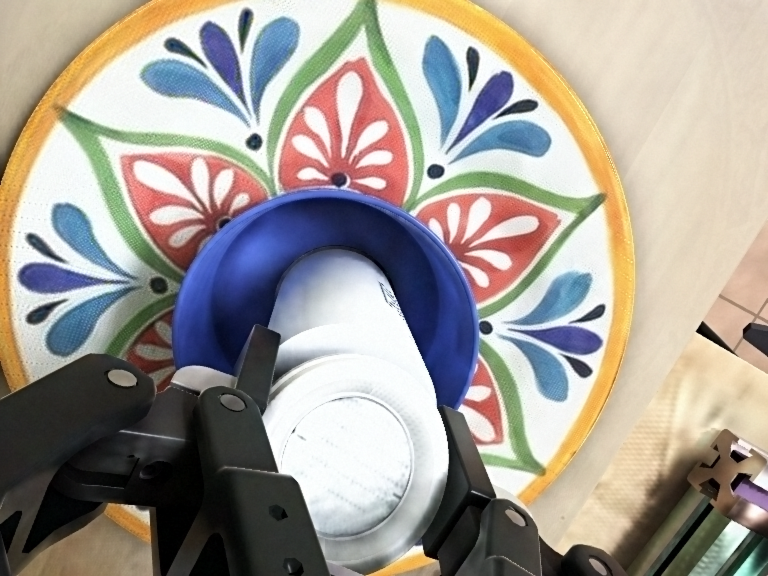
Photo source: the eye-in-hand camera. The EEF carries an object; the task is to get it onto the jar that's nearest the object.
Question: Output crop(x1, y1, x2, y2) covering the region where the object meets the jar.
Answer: crop(140, 136, 580, 576)
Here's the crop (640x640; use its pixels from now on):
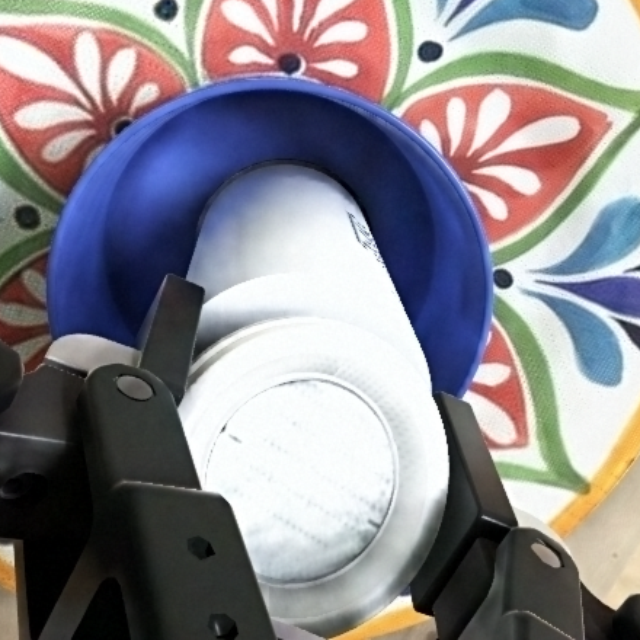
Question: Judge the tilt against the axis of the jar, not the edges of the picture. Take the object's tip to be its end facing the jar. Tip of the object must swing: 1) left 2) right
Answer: 2
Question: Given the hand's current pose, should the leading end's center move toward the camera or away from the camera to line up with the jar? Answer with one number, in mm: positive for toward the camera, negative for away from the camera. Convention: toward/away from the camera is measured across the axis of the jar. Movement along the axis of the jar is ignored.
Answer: 4
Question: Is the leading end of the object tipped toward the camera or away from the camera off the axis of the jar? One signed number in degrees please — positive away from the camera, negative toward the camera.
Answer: 17
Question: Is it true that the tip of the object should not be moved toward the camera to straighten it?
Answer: No
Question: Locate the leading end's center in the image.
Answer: [298, 476]
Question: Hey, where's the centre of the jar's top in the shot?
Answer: [294, 407]
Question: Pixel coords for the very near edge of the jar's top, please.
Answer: [285, 272]
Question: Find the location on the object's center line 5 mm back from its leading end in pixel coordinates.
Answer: [306, 483]
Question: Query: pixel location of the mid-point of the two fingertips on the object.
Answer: [299, 377]
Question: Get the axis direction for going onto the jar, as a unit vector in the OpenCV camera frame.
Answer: [-0.10, -0.25, 0.96]
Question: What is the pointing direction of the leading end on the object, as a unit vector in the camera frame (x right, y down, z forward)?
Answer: [-0.32, 0.06, 0.95]
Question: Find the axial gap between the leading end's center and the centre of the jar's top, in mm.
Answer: 17
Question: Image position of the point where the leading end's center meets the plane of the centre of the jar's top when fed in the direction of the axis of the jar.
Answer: [295, 426]
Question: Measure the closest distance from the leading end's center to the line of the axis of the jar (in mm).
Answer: 4
